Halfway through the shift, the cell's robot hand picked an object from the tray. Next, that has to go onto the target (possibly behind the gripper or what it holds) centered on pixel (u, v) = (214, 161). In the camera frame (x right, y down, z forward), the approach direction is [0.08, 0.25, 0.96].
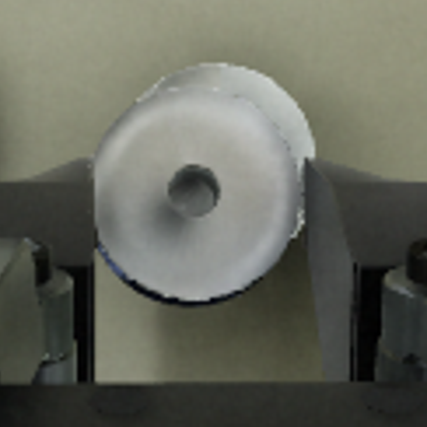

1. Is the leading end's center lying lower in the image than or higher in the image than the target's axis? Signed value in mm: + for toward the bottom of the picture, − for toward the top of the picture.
6.3
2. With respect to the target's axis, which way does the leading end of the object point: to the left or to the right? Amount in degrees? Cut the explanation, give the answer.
left, 6°
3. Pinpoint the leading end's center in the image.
[190, 204]
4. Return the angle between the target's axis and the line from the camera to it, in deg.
12°
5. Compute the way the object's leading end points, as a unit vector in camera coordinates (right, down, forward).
[-0.02, 0.22, 0.98]
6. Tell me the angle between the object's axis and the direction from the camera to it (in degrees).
8°
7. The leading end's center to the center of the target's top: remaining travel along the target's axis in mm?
Hard to tell from nearly end-on: probably 0 to 18 mm. A look from the side would help.
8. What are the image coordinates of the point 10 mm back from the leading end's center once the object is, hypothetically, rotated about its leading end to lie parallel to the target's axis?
[185, 189]
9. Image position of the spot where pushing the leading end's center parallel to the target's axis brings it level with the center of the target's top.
[192, 210]
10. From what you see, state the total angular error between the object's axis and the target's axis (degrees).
6°
